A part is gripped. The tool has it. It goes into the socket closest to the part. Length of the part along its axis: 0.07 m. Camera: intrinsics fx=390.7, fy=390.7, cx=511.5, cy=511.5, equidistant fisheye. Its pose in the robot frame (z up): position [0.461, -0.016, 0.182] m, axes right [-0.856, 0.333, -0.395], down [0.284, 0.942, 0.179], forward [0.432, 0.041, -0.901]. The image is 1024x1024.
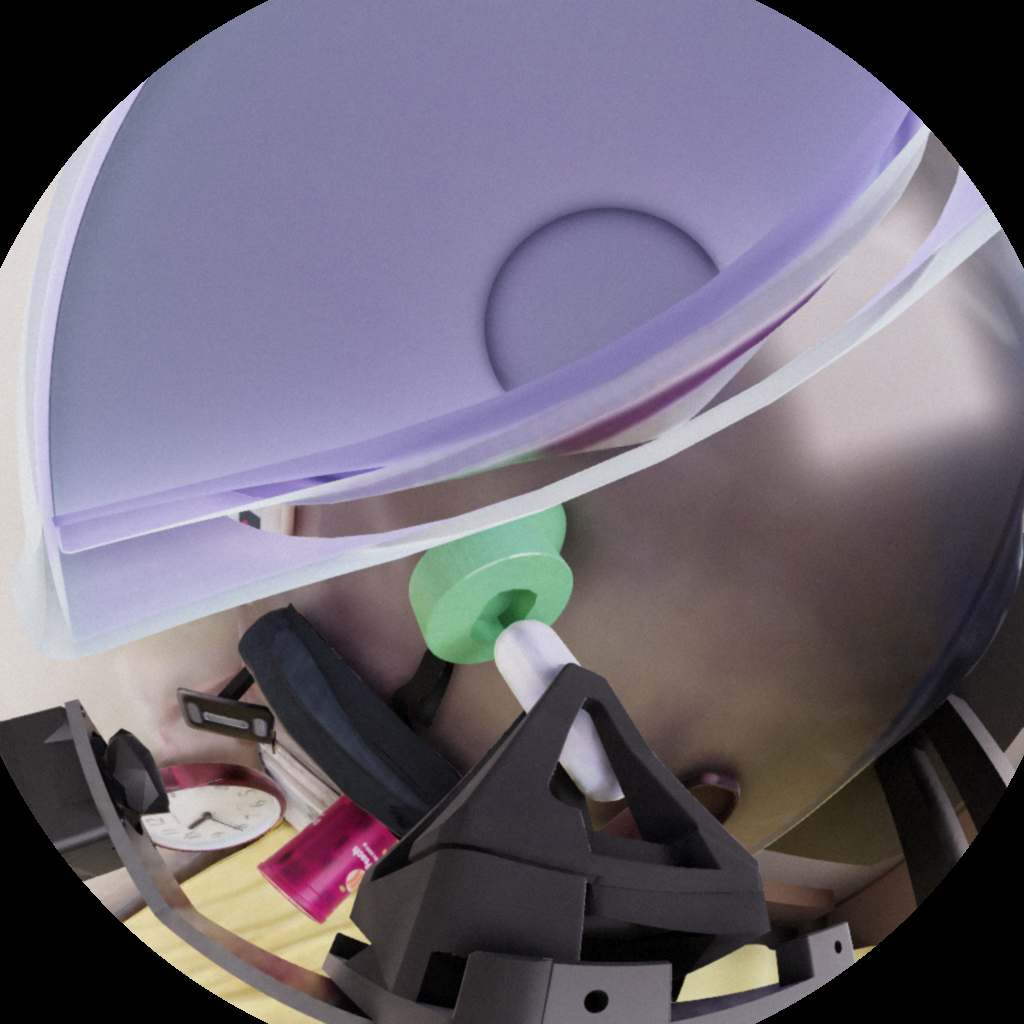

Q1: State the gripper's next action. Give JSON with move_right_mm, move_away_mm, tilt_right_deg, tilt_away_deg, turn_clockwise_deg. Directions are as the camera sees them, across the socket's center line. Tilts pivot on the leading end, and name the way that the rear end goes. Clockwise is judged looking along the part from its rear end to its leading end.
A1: {"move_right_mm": -0.1, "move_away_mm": 2.4, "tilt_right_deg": -4, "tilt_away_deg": -4, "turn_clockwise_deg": 0}
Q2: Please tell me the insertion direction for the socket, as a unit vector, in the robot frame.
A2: [0.51, -0.65, -0.56]
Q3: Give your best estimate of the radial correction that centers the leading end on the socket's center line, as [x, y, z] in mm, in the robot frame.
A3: [0.7, 1.8, -1.4]
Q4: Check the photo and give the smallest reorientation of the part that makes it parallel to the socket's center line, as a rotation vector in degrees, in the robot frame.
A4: [4, 3, 0]
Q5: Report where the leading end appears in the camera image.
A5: [511, 629]
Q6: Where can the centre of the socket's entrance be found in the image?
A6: [503, 616]
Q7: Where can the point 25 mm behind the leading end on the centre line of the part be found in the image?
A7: [549, 684]
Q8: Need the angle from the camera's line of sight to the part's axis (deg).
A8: 64
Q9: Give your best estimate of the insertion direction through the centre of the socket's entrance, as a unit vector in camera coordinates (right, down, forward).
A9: [-0.43, -0.57, 0.70]
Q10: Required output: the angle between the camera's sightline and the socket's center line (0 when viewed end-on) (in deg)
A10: 58
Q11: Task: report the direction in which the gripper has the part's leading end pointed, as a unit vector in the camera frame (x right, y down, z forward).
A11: [-0.50, -0.58, 0.64]
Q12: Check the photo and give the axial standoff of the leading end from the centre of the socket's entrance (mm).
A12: 8
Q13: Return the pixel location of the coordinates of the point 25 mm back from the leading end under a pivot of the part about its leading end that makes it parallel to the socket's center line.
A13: [544, 685]
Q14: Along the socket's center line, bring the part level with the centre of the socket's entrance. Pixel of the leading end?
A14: [502, 613]
